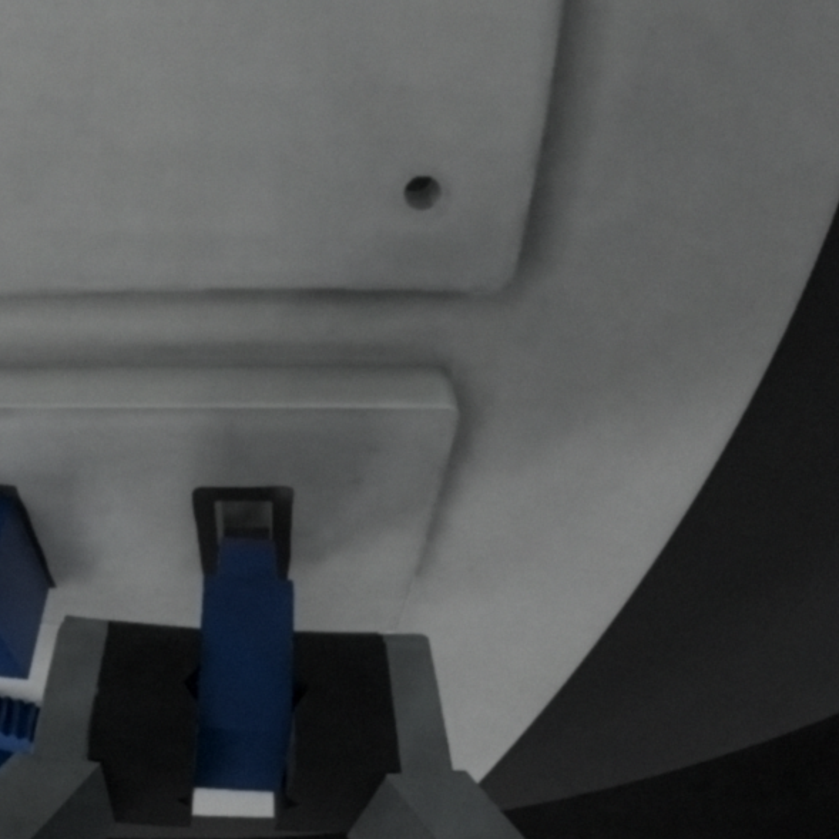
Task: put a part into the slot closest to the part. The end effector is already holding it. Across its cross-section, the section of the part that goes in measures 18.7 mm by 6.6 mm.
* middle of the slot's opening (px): [244, 546]
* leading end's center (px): [241, 599]
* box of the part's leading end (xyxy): [211, 536, 274, 654]
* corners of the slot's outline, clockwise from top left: [213, 500], [273, 500], [271, 585], [219, 585]
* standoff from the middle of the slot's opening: 8.6 mm
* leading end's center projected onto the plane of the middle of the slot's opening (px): [243, 545]
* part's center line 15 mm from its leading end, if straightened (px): [238, 707]
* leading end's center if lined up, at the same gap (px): [243, 600]
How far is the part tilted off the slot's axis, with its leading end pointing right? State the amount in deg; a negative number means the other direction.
-1
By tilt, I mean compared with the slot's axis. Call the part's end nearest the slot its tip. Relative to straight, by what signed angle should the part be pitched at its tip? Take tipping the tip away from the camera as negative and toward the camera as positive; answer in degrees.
+20°
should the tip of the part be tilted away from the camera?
no
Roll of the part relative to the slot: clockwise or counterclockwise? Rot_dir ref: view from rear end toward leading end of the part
clockwise
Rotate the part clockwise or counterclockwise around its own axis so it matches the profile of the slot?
counterclockwise
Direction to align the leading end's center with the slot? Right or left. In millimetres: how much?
right, 0.2 mm
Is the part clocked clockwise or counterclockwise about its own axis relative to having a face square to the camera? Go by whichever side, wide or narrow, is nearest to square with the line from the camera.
clockwise
